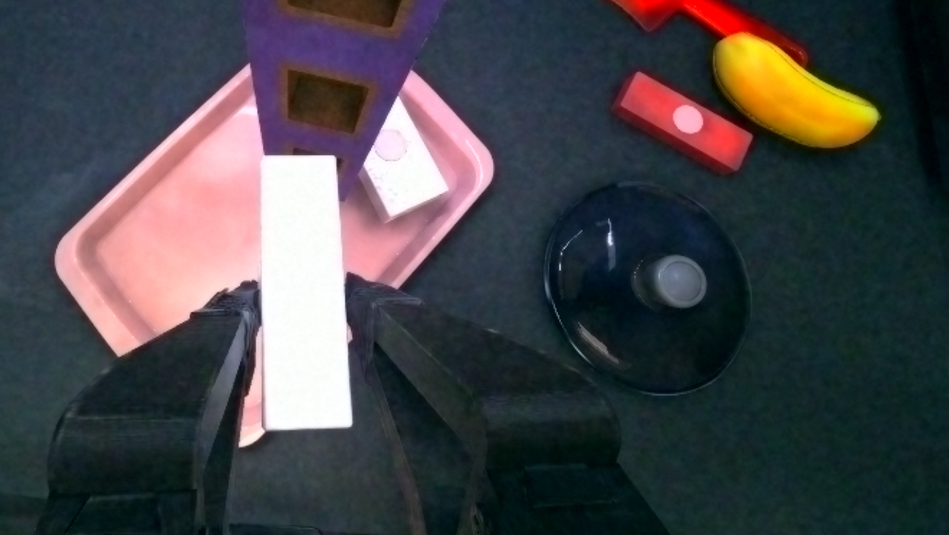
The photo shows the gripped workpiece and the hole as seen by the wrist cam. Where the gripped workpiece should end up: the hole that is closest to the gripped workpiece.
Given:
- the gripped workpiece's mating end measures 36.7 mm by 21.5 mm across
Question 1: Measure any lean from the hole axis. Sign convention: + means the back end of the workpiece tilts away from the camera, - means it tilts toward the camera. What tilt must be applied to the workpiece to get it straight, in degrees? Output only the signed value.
+9
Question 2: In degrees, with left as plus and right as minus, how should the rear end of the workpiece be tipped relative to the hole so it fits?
+15°
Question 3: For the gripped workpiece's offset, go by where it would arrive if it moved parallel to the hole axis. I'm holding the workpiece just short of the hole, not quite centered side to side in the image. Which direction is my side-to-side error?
Leftward.
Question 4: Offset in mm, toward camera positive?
2 mm
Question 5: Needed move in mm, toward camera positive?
-2 mm
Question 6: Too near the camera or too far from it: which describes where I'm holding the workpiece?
Too near the camera.
